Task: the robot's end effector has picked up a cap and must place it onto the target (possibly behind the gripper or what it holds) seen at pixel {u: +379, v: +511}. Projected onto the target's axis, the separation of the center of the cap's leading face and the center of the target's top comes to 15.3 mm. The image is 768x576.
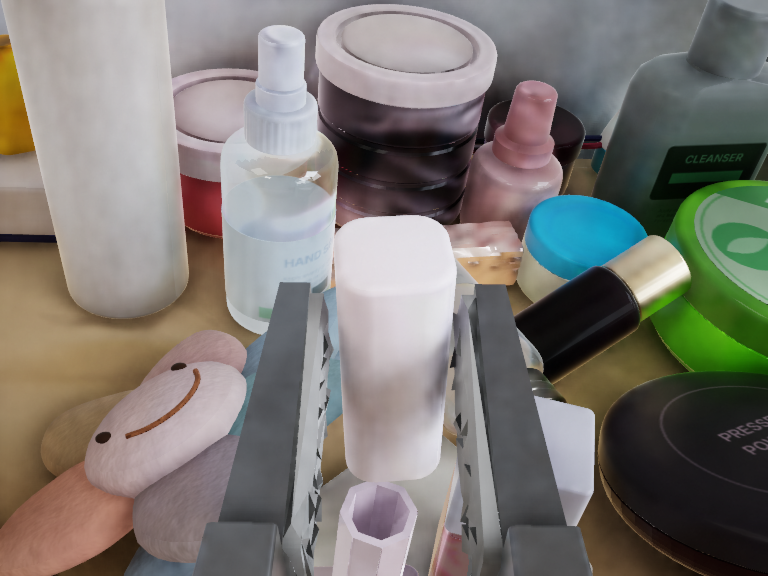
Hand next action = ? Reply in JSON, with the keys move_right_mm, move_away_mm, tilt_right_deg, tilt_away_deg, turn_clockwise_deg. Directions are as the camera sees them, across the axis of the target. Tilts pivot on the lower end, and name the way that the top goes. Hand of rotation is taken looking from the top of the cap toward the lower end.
{"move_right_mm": 0.1, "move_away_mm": -4.2, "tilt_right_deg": 6, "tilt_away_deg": 2, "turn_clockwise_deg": 0}
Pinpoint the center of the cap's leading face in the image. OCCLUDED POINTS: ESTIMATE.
(391, 442)
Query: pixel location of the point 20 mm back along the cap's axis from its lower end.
(392, 365)
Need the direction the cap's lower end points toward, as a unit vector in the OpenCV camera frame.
[0.00, 0.74, 0.68]
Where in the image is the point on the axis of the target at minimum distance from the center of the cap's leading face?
(388, 462)
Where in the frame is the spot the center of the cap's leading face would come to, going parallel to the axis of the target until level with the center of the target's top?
(382, 492)
